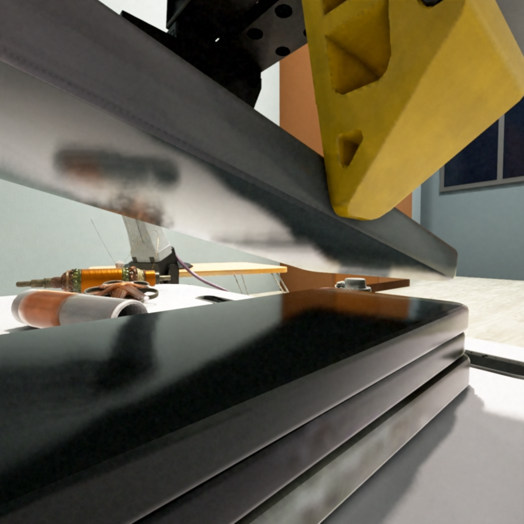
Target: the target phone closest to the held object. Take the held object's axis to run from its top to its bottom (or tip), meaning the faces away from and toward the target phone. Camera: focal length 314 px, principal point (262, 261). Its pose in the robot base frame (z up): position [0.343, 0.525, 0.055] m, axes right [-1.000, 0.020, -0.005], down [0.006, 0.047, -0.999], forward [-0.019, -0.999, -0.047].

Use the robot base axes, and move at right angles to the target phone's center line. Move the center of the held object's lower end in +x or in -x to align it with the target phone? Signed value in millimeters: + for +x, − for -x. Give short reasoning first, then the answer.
Move right ≈ 6.2 mm, along [-1.00, 0.00, 0.00]
Move away from the camera ≈ 0.2 mm, along [0.00, -1.00, 0.00]
x: 6.2 × -1.0 + 0.2 × 0.0 = -6.2 mm
Final answer: -6.2

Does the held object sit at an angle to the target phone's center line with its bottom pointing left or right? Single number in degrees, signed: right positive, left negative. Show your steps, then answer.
Bottom at (246, 232)
10 mm back along its center line: (252, 202)
If it were straight, that would be at (246, 200)
The difference has a component of 6.0 px right
At about 3.21 px/mm, that's 6.0 / 3.21 = 1.9 mm
Its top leans asin(1.9 / 10) = 11° that way, so its bottom points left
Final answer: -11

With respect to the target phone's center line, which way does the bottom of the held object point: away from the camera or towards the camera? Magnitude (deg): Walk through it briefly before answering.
If it were straight, the held object would be seen about 93° from end-on
It's seen about 101° from end-on
Its top leans 101 - 93 = 8° away from the camera, so its bottom points towards the camera
Final answer: Towards, 8 deg

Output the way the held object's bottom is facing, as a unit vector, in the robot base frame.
[0.19, 0.15, -0.97]

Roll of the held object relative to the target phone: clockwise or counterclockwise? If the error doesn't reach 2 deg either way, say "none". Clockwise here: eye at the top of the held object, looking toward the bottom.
none

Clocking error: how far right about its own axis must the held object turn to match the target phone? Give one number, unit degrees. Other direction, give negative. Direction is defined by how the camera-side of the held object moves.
1

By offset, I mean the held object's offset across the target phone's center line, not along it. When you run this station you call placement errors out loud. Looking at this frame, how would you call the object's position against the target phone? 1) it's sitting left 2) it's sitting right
1

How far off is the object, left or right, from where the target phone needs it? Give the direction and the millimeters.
6.2 mm left

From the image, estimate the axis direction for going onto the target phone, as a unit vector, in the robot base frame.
[0.00, 0.00, -1.00]

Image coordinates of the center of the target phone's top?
(267, 318)

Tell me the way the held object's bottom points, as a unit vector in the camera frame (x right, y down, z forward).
[-0.18, 0.98, -0.11]

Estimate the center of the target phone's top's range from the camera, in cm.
10.1 cm

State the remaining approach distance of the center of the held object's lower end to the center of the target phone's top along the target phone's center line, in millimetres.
27.0 mm

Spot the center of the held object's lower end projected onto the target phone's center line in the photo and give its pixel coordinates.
(266, 232)

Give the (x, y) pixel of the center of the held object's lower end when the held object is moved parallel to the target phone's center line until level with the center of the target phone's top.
(247, 318)
